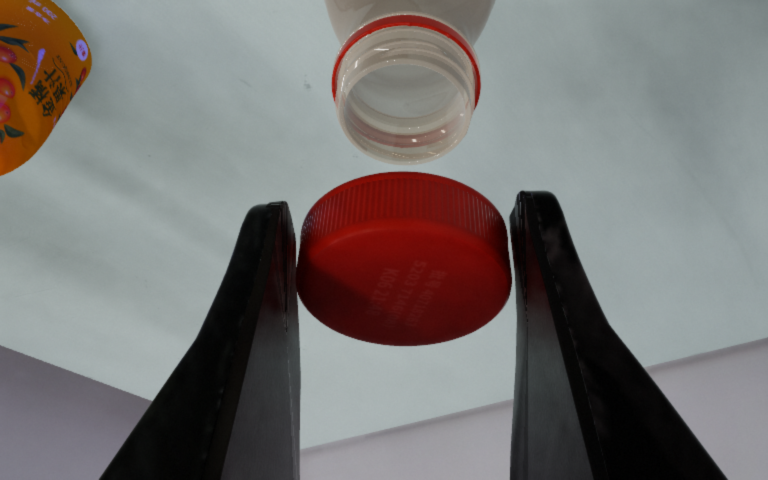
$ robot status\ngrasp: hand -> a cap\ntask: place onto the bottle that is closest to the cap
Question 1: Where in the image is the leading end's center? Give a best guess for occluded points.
(403, 245)
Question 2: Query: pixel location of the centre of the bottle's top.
(404, 117)
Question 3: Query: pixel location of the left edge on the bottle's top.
(337, 115)
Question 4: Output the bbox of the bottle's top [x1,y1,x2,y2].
[338, 59, 471, 165]
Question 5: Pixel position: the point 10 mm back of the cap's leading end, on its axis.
(402, 288)
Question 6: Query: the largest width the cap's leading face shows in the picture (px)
206 px
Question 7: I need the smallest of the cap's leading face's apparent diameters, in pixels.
130 px
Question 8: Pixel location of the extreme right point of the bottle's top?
(471, 120)
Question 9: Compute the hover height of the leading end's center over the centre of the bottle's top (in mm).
46.4 mm
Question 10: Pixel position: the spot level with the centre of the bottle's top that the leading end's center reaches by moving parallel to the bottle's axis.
(409, 99)
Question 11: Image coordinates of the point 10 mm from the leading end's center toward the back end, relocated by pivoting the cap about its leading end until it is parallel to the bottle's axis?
(401, 288)
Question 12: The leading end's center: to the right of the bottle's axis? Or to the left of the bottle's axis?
Right
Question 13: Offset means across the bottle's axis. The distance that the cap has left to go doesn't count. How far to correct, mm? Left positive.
1.0 mm
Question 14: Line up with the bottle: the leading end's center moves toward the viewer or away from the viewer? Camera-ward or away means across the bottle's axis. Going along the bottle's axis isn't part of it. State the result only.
Away
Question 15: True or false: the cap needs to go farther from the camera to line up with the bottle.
True
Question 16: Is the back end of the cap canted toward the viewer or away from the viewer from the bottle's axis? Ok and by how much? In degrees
Toward, 1 degree
